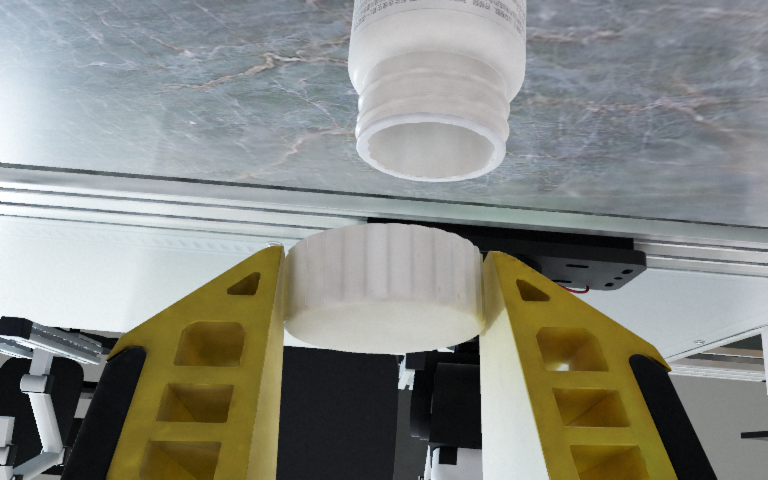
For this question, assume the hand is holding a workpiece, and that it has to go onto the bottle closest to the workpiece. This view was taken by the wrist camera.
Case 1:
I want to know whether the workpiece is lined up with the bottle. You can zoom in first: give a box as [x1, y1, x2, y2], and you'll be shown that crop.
[210, 60, 590, 440]
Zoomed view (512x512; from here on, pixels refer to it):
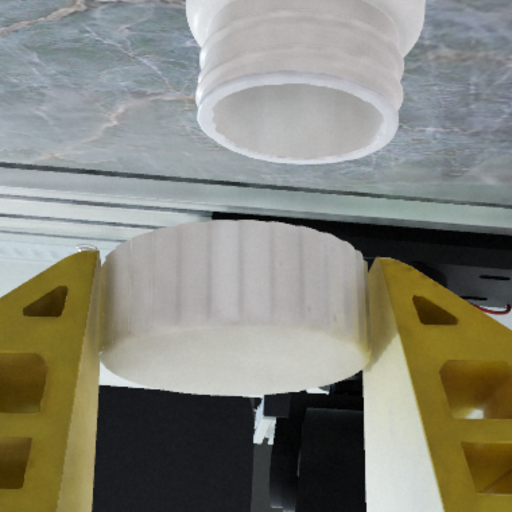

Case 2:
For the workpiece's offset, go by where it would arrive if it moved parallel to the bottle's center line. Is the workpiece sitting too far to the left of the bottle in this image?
Yes

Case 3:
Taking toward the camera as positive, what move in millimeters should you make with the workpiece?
-9.0 mm

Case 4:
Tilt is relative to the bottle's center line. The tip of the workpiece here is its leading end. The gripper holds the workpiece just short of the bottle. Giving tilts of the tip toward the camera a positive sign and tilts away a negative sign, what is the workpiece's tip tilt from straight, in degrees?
-5°

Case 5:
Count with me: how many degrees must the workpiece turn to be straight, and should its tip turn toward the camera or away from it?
5 degrees, toward the camera.

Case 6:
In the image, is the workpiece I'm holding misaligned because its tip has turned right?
No
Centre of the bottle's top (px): (297, 125)
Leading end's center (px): (234, 273)
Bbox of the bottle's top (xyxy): [196, 76, 398, 165]
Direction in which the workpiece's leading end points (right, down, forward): [0.00, -0.92, 0.39]
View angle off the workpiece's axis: 69 deg
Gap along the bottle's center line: 30.7 mm
